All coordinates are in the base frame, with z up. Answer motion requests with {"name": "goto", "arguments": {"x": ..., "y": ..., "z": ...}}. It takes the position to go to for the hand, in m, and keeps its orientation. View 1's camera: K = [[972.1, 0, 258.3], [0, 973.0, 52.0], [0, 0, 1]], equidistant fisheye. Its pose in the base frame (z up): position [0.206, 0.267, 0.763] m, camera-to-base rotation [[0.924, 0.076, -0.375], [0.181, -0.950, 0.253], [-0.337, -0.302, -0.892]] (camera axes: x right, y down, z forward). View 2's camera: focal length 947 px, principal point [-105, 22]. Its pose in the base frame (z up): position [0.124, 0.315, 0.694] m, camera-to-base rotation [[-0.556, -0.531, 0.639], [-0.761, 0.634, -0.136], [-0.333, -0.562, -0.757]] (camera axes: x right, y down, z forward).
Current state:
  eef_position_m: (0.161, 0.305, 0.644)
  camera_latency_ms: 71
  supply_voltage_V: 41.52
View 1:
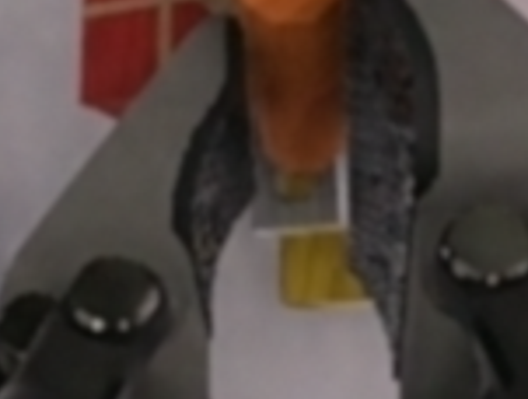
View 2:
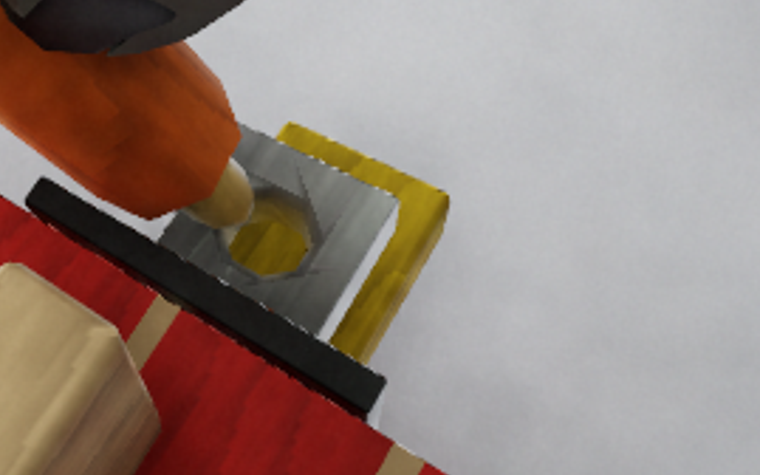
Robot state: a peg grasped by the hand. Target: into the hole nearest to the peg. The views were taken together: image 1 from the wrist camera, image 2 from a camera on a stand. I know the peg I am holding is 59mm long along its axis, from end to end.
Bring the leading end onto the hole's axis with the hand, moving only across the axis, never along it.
{"name": "goto", "arguments": {"x": 0.158, "y": 0.304, "z": 0.644}}

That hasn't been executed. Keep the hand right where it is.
{"name": "goto", "arguments": {"x": 0.161, "y": 0.305, "z": 0.644}}
